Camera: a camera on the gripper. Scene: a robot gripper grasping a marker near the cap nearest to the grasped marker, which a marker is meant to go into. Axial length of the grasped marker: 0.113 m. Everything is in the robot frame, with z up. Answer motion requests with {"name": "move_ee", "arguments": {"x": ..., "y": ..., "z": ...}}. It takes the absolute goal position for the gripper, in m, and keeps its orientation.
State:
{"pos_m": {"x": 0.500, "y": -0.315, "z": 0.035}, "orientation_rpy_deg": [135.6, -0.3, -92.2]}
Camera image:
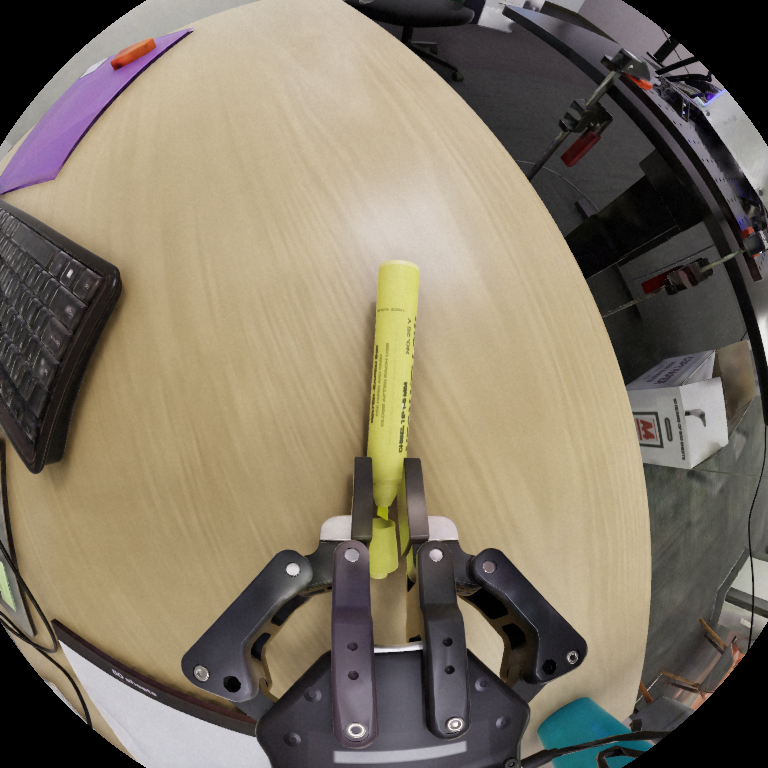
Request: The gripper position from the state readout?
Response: {"x": 0.500, "y": -0.315, "z": 0.035}
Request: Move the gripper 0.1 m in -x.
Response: {"name": "move_ee", "arguments": {"x": 0.400, "y": -0.315, "z": 0.035}}
